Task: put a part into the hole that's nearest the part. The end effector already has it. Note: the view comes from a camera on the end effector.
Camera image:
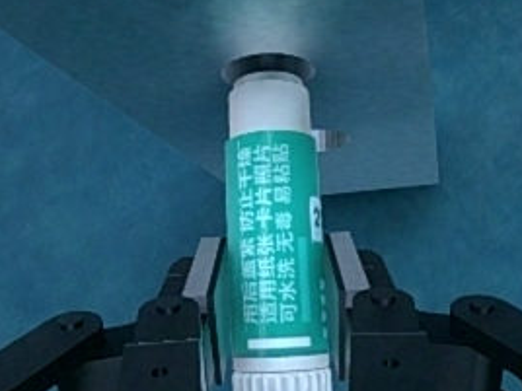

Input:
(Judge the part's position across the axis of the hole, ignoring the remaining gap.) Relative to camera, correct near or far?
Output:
Near

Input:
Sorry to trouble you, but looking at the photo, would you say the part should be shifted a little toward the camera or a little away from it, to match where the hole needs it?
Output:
toward
